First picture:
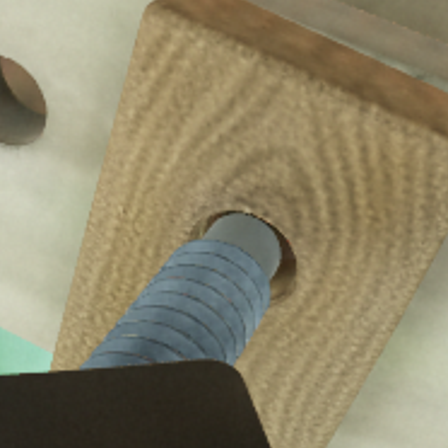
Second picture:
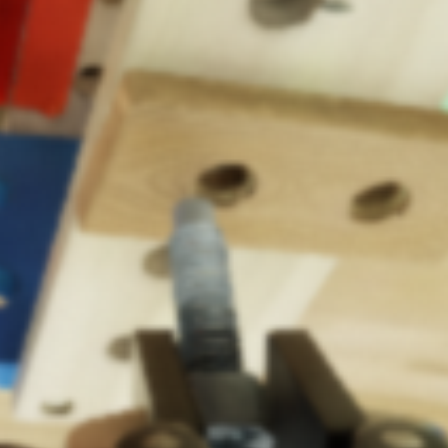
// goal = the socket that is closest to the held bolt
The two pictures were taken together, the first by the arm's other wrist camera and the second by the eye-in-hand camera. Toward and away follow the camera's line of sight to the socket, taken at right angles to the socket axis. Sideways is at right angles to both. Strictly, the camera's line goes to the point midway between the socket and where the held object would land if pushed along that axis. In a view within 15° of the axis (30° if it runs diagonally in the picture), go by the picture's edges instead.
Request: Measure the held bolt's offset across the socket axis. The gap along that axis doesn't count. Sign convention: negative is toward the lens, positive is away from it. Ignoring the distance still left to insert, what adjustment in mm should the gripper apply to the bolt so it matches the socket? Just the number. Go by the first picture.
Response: 8.7
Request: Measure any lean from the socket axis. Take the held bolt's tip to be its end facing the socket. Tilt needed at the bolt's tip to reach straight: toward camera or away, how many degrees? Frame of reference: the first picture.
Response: Toward, 3°
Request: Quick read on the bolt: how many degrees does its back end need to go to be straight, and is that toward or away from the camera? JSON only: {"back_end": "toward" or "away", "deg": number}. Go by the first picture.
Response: {"back_end": "away", "deg": 3}
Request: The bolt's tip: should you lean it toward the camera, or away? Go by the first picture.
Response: toward
